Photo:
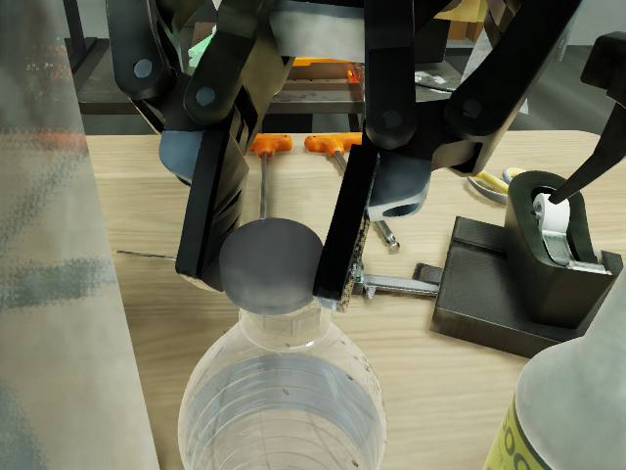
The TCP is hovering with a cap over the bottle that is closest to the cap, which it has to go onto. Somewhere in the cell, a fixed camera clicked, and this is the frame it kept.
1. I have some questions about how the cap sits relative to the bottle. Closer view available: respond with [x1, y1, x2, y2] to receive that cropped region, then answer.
[180, 210, 350, 380]
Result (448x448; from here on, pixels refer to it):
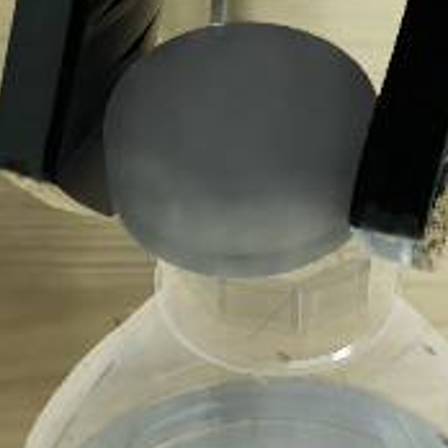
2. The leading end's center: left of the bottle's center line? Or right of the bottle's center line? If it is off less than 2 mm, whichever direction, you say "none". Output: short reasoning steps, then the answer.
Leading end at x=246, y=174, bottle at x=280, y=217
Gap along the axis ≈ 5.4 mm
Pushed straight on, it lands at x=246, y=216
Its miss has a component of 34.5 px left
Scale that way ≈ 10.03 px/mm
Offset = 34.5 / 10.03 = 3.4 mm
Answer: Left
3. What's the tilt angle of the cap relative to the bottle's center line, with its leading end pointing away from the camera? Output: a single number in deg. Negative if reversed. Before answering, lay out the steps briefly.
If it were straight, the cap would be seen about 50° from end-on
It's seen about 43° from end-on
Its back end leans 50 - 43 = 7° towards the camera, so its leading end points away from the camera
Answer: 7
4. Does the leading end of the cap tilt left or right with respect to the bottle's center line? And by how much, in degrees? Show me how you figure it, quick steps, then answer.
Leading end at x=246, y=174
10 mm back along its center line: x=243, y=101
If it were straight, that would be at x=247, y=91
The difference has a component of 3.9 px left
At about 10.79 px/mm, that's 3.9 / 10.79 = 0.4 mm
Its back end leans asin(0.4 / 10) = 2° that way, so its leading end points right
Answer: 2° right
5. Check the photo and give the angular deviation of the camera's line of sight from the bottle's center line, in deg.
49
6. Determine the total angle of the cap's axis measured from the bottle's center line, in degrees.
8
